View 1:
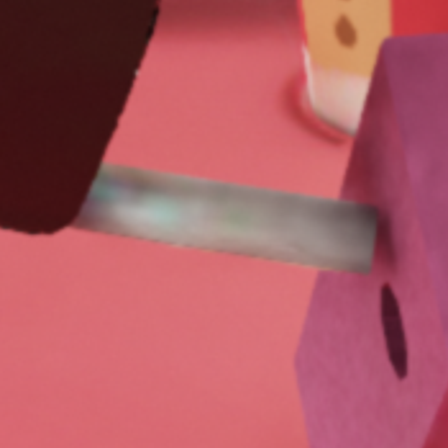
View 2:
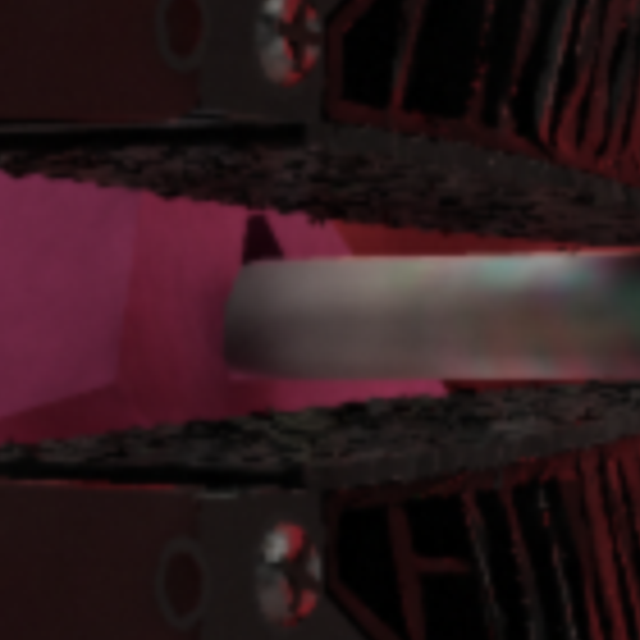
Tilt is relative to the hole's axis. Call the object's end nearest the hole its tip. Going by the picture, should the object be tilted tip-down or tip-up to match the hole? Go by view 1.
tip-up
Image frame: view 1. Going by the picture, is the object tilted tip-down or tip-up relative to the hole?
tip-down
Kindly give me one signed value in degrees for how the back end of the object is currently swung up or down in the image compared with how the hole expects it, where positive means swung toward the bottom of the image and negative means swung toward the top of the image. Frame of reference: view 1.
-15°
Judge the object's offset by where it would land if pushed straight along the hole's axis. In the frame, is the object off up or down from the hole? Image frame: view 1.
up
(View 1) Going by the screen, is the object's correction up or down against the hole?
The correction is down on the screen.
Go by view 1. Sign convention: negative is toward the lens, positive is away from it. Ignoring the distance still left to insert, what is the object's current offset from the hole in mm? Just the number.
-1.2
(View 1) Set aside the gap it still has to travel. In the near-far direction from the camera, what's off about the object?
It's too near the camera.
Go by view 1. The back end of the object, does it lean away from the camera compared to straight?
Yes
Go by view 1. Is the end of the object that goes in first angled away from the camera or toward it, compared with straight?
toward
